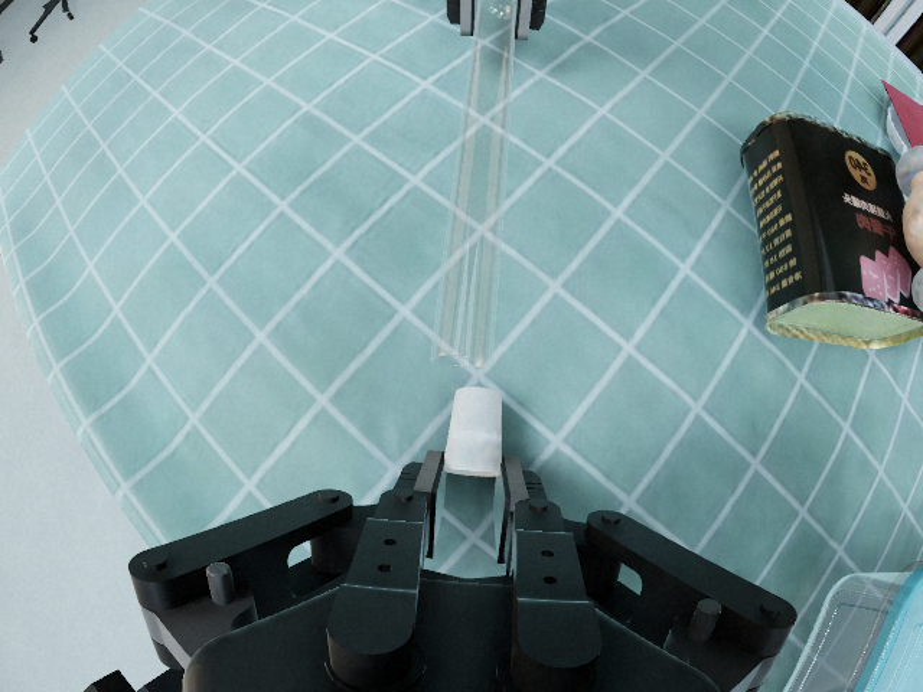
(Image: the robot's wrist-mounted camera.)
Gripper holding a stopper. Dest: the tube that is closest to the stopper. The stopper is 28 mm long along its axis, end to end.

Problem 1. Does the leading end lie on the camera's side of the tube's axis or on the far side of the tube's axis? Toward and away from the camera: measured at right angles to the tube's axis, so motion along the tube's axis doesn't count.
Far side
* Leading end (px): (478, 392)
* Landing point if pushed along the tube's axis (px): (480, 370)

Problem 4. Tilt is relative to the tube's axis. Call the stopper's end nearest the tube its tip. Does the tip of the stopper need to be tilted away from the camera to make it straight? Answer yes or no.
no

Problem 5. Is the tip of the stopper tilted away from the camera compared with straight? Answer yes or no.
yes
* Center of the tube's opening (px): (460, 362)
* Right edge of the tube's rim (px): (488, 365)
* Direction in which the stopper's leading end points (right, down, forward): [0.09, -0.93, 0.36]
